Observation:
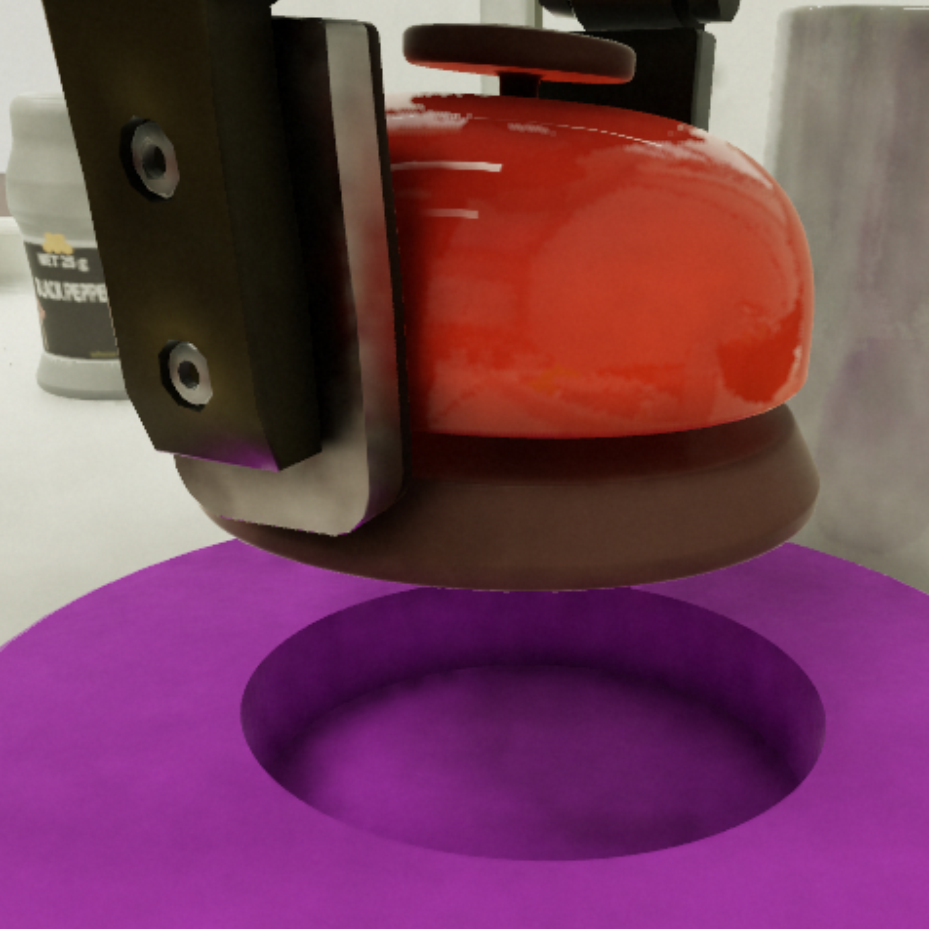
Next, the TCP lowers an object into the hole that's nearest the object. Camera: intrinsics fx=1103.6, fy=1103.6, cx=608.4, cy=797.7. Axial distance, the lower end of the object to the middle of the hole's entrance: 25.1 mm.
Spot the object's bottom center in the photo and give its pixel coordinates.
[511, 483]
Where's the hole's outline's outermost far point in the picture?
[536, 578]
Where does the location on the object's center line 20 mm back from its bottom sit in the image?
[510, 301]
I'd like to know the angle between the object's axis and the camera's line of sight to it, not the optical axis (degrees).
73
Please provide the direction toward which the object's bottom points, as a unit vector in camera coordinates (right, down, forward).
[-0.04, 0.84, 0.54]
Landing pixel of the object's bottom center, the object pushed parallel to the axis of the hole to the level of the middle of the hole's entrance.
[511, 672]
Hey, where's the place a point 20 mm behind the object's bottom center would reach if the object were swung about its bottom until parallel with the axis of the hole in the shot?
[511, 301]
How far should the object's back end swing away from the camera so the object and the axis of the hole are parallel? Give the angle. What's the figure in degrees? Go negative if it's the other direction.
-1
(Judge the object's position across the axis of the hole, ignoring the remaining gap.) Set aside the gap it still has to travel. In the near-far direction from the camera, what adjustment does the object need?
Move it nearer the camera.
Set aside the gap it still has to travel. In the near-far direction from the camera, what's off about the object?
It's too far from the camera.
